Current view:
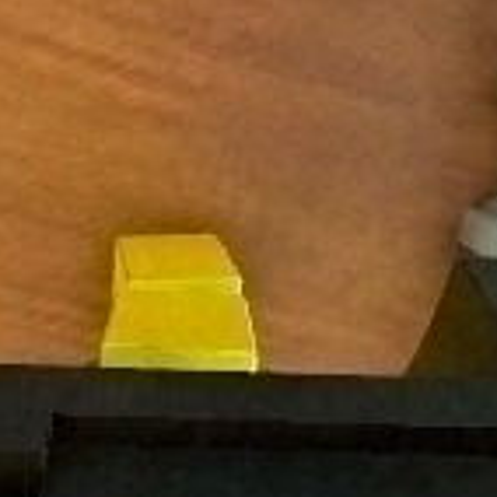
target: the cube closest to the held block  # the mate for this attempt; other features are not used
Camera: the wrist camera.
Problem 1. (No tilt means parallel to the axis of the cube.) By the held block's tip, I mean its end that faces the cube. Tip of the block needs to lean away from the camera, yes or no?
No

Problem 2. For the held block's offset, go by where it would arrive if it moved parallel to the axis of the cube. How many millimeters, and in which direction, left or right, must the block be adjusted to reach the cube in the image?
2.6 mm, right

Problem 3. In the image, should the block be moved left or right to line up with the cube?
Right

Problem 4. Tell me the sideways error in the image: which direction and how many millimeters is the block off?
Left, 2.6 mm

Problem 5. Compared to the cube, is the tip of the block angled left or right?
Right.

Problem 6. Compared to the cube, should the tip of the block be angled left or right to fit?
Left.

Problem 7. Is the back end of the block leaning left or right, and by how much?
Left, 9°
